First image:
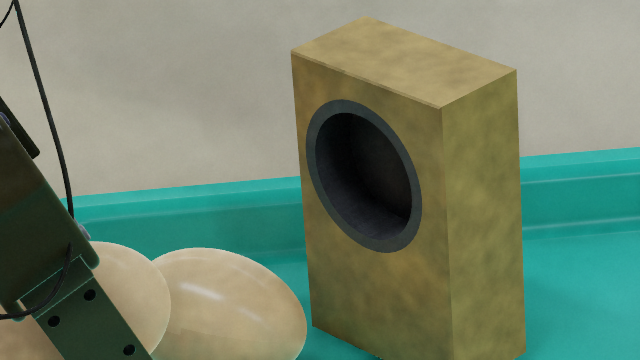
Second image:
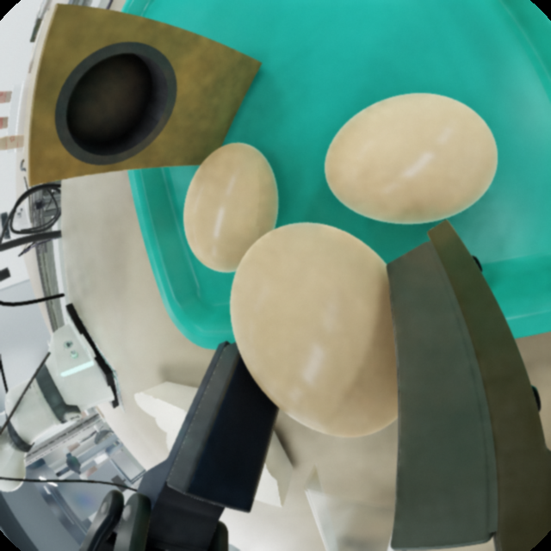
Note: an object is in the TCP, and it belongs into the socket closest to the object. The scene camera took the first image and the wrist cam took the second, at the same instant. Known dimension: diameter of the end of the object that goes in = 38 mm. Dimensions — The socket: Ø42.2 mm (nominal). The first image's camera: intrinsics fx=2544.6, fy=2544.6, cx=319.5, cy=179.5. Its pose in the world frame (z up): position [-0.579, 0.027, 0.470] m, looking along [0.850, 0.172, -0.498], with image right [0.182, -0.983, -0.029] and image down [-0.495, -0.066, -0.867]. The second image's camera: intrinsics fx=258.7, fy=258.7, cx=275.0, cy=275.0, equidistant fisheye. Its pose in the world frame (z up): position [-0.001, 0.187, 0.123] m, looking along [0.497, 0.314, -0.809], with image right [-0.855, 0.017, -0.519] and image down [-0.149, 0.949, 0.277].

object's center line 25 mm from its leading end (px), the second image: (321, 321)
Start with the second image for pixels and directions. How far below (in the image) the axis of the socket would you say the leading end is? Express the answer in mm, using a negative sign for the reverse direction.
8.8
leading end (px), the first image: (166, 287)
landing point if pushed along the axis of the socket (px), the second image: (132, 119)
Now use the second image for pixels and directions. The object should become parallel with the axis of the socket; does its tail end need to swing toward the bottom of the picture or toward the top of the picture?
up
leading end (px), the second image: (266, 234)
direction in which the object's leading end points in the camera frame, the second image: [-0.53, -0.84, -0.04]
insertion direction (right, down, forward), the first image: [0.72, -0.37, 0.59]
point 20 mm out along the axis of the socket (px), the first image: (316, 200)
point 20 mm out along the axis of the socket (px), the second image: (139, 121)
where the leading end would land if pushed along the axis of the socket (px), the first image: (351, 191)
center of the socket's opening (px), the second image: (119, 106)
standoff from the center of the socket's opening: 76.6 mm
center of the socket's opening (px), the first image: (362, 176)
